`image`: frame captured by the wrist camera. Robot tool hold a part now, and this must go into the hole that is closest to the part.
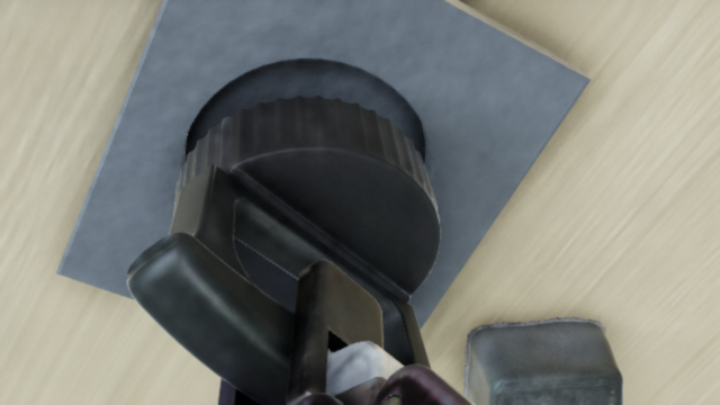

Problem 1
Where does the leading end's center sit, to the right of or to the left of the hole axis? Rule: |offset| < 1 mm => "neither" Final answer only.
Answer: Left
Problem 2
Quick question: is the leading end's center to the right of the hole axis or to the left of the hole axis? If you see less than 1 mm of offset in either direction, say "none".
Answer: Left
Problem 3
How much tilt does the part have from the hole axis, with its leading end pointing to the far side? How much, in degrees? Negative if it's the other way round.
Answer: -13
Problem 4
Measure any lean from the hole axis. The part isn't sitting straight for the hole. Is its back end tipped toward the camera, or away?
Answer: Away
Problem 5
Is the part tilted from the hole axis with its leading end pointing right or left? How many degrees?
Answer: 1 degree left
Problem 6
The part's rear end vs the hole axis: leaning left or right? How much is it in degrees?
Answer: 1 degree right
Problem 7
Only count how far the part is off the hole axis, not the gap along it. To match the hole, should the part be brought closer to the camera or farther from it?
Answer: Closer
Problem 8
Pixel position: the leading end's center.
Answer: (304, 199)
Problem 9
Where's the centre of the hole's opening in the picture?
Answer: (308, 181)
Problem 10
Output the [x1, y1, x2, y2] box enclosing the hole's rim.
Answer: [179, 59, 433, 285]
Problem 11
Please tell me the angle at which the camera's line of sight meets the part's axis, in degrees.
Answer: 42
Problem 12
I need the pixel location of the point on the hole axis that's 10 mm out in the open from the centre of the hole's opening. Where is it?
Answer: (310, 197)
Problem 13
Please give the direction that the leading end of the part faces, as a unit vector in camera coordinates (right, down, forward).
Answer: [-0.10, -0.66, 0.74]
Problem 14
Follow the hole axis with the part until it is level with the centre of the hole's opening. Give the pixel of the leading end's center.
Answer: (303, 184)
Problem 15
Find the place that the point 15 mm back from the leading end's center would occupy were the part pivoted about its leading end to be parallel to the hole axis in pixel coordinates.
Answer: (306, 226)
